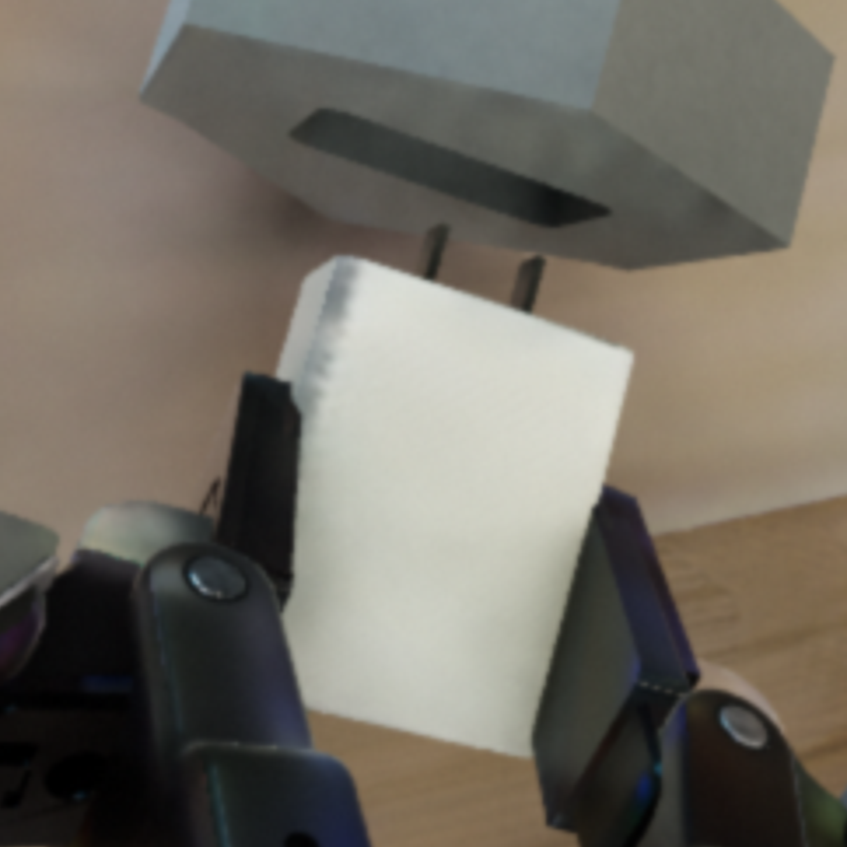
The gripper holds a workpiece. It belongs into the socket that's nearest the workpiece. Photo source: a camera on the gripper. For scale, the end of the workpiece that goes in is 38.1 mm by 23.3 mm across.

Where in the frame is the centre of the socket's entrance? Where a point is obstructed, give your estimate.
(447, 173)
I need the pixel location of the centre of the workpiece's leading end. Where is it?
(486, 243)
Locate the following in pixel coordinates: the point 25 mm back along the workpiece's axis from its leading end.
(433, 441)
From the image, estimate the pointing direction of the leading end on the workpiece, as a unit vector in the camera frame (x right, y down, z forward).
[0.25, -0.94, 0.23]
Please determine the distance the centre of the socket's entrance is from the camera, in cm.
17.5 cm
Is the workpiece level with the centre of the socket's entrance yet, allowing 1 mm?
No
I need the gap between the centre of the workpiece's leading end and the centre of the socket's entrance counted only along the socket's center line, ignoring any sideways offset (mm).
7.8
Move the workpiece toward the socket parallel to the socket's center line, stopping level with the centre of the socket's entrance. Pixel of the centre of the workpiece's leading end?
(503, 183)
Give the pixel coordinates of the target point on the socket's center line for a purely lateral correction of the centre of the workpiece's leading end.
(430, 232)
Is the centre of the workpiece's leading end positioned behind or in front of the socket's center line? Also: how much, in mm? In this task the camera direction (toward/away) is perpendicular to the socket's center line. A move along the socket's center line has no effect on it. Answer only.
2.8 mm in front
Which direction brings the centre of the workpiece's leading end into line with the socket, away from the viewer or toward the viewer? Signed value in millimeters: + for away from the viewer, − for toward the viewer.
2.8
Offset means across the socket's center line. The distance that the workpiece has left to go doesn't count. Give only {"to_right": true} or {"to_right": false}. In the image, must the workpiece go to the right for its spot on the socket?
{"to_right": false}
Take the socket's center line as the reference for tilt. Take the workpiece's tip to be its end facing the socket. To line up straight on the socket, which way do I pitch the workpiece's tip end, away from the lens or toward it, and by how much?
Toward the lens, 3°
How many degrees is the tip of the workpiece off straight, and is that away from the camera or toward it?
3°, away from the camera
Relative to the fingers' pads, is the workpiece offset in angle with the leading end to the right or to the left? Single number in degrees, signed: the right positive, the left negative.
-2
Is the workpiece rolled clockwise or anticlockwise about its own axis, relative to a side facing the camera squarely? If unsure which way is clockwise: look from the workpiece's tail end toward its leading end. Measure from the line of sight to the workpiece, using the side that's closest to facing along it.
Clockwise
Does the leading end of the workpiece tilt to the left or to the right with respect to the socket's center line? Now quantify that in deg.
0 degrees
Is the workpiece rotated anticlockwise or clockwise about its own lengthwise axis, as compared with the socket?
Anticlockwise
